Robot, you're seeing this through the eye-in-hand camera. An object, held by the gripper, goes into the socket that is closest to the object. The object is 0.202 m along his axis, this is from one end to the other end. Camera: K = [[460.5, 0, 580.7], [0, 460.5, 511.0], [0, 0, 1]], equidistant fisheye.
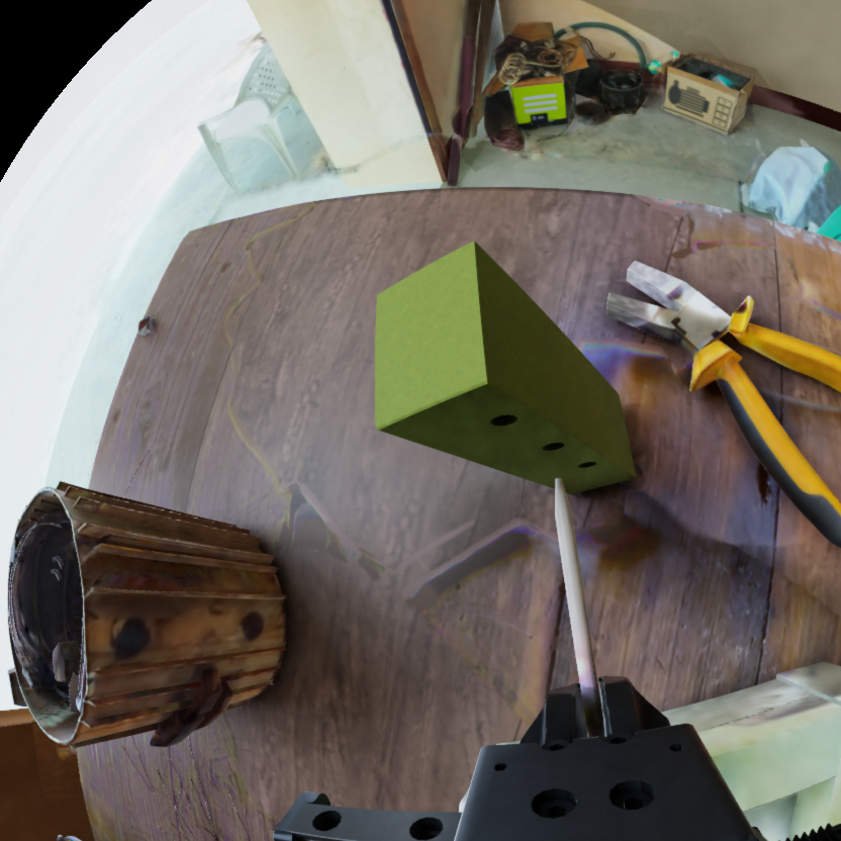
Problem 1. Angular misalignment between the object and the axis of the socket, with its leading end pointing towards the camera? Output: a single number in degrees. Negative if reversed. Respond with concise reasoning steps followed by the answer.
If it were straight, the object would be seen about 76° from end-on
It's seen about 71° from end-on
Its rear end leans 76 - 71 = 5° nearer to the camera, so its leading end points further from the camera
So: -5

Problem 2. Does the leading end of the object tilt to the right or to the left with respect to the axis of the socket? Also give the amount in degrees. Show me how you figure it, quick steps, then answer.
Leading end at [558, 478]
50 mm back along its center line: [581, 629]
If it were straight, that would be at [583, 628]
The difference has a component of 2.0 px to the left
At about 3.14 px/mm, that's 2.0 / 3.14 = 0.6 mm
Its rear end leans asin(0.6 / 50) = 1° that way, so its leading end points to the right
So: 1° right
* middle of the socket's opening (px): [553, 446]
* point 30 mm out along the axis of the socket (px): [567, 532]
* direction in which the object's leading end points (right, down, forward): [-0.16, -0.96, 0.24]
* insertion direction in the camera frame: [-0.17, -0.97, 0.17]
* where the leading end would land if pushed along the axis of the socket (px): [552, 445]
